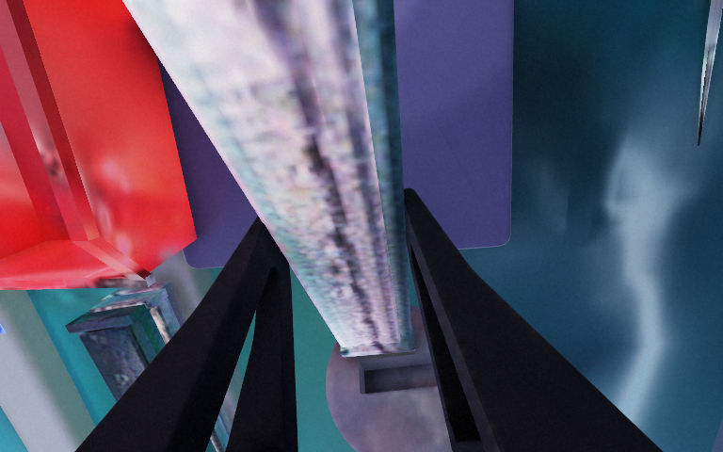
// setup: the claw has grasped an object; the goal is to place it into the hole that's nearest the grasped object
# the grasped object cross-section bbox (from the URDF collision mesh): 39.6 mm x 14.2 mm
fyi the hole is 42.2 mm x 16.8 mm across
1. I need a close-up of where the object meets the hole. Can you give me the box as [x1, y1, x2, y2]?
[210, 50, 580, 420]
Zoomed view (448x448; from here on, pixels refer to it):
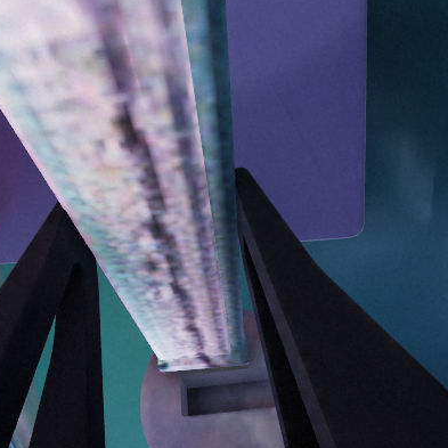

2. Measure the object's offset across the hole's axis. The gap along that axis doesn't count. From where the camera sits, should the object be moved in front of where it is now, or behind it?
in front

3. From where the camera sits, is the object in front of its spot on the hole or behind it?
behind

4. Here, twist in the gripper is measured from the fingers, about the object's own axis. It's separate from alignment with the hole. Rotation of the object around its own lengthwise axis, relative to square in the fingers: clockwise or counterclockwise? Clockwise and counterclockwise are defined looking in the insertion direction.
clockwise

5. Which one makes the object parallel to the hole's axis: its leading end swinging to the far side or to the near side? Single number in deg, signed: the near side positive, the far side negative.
3

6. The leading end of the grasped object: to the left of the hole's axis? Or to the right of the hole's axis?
left
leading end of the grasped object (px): (203, 352)
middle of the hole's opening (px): (227, 390)
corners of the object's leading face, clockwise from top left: (160, 341), (244, 333), (249, 365), (160, 372)
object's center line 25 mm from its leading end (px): (196, 332)
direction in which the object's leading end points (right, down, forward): [0.15, 0.63, 0.76]
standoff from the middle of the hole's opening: 0.0074 m
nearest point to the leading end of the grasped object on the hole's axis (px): (226, 385)
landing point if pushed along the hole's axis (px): (205, 358)
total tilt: 3°
